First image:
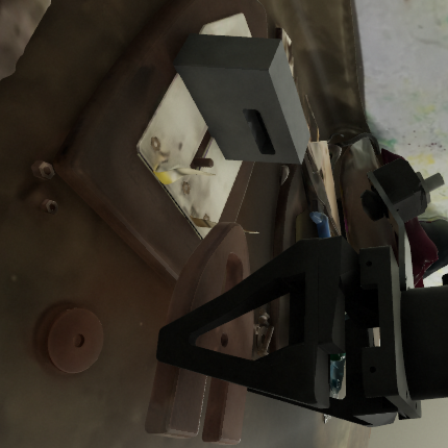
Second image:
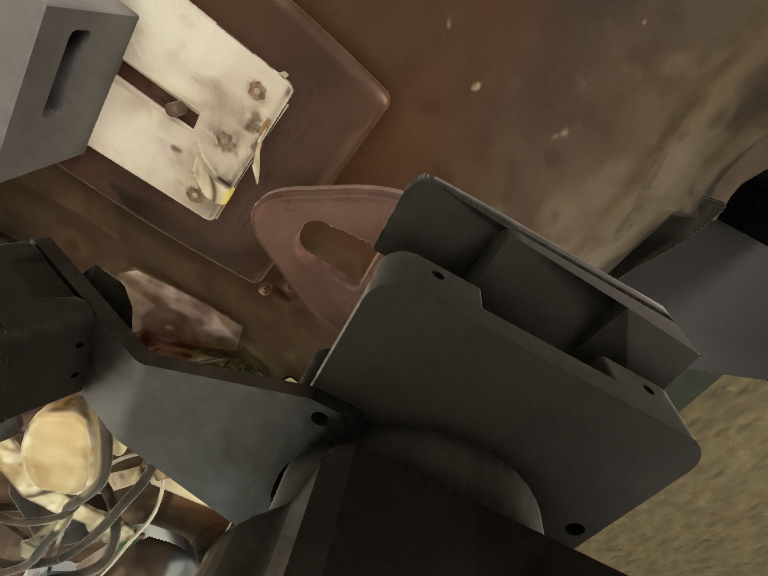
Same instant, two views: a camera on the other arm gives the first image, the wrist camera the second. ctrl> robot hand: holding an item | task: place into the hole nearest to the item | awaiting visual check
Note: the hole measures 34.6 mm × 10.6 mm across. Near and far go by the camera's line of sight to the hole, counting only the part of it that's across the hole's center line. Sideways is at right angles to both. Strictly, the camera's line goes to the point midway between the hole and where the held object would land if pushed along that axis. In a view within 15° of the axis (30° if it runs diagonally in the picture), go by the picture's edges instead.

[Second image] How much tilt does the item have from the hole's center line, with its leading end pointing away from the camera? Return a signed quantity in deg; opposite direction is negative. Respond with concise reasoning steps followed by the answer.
Leading end at (254, 206)
50 mm back along its center line: (366, 265)
If it were straight, that would be at (356, 275)
The difference has a component of 3.9 px closer to the camera
At about 0.57 px/mm, that's 3.9 / 0.57 = 6.8 mm
Its rear end leans asin(6.8 / 50) = 8° that way, so its leading end points farther from the camera
Answer: 8

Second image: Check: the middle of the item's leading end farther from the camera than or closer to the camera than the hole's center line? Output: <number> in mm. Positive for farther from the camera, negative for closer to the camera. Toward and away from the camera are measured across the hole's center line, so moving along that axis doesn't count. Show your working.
The second image: leading end at (254, 206), hole at (65, 75)
The first image: leading end at (233, 224), hole at (259, 133)
Let g be the gap along the axis, d the offset away from the second image's camera, and s the offset downward in the second image
s ≈ 0.5 mm
In the second image it looks 66.9 mm out along the axis: 0.91 g + 0.42 d = 66.9
In the first image it looks 4.4 mm across the axis (right is positive): -0.99 d - 0.15 s = 4.4
Solving: g = 75.6 mm, d = -4.5 mm
Answer: -4.5

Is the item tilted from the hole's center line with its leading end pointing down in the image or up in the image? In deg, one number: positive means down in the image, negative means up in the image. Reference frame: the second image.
7
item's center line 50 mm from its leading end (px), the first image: (220, 307)
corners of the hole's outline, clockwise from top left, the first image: (241, 108), (258, 109), (276, 155), (261, 154)
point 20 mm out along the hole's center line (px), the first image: (251, 154)
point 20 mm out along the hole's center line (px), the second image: (121, 113)
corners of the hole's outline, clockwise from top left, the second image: (71, 29), (92, 30), (60, 115), (40, 119)
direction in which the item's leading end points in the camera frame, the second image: [-0.87, -0.46, -0.17]
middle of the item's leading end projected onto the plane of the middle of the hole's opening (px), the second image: (58, 72)
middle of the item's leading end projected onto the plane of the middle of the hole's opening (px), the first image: (267, 135)

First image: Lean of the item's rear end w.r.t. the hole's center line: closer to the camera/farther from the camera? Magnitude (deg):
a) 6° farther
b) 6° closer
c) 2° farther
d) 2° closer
a
